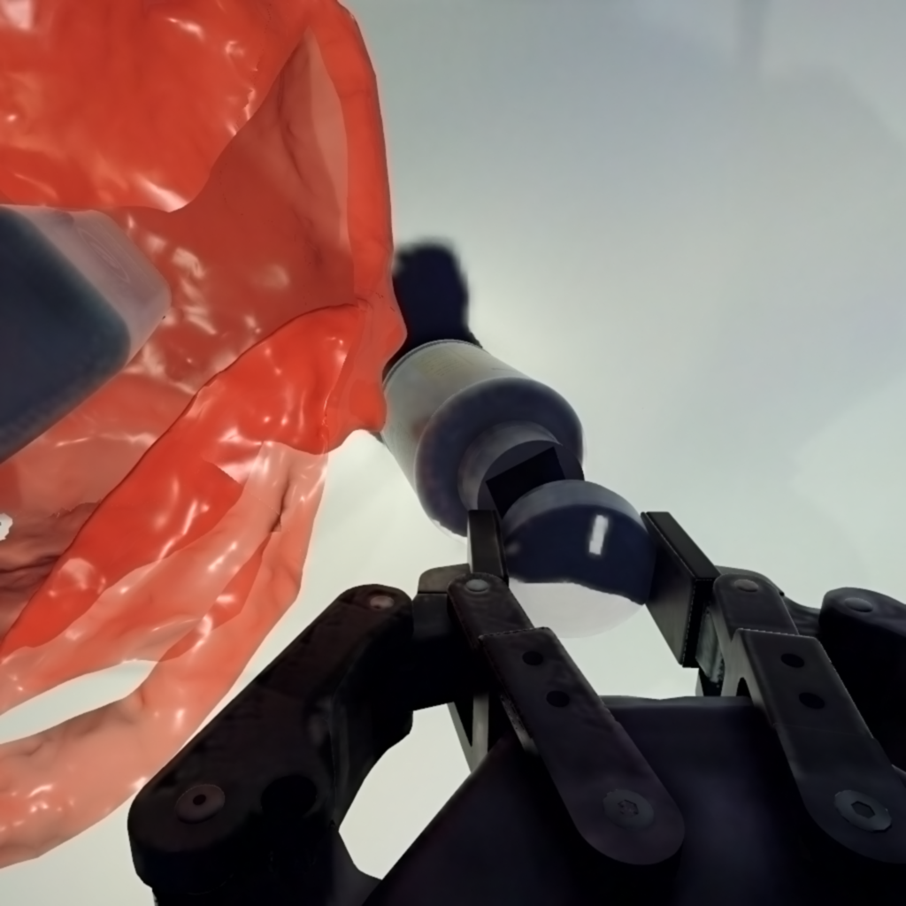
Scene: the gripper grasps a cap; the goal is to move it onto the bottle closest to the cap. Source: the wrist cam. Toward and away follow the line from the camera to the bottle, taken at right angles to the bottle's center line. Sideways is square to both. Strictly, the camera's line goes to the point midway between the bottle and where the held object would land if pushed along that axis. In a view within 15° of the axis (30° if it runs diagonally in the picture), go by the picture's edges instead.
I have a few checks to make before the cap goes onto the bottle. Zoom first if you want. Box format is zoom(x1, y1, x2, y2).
zoom(440, 370, 690, 620)
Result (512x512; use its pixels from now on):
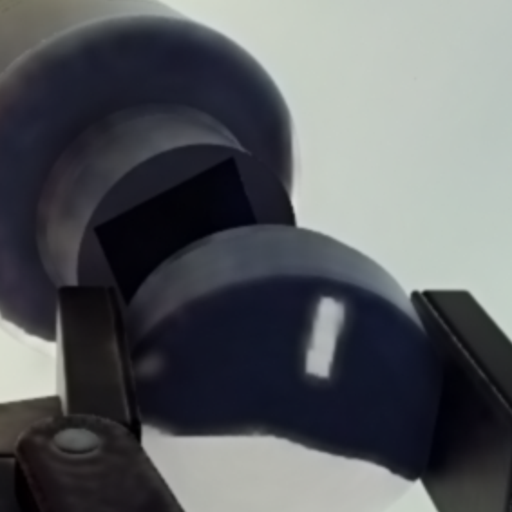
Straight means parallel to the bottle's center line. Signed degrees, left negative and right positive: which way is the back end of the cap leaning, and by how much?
-16°
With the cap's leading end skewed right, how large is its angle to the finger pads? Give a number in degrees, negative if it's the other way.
+1
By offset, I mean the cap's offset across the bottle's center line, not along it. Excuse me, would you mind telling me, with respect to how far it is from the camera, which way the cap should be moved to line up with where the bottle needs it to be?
Nearer the camera
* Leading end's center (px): (258, 348)
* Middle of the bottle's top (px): (189, 256)
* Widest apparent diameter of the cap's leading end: 283 px
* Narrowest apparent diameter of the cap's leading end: 232 px
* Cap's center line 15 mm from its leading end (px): (277, 418)
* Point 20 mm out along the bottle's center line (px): (253, 320)
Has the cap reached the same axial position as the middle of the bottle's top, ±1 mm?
No
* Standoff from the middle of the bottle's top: 12 mm
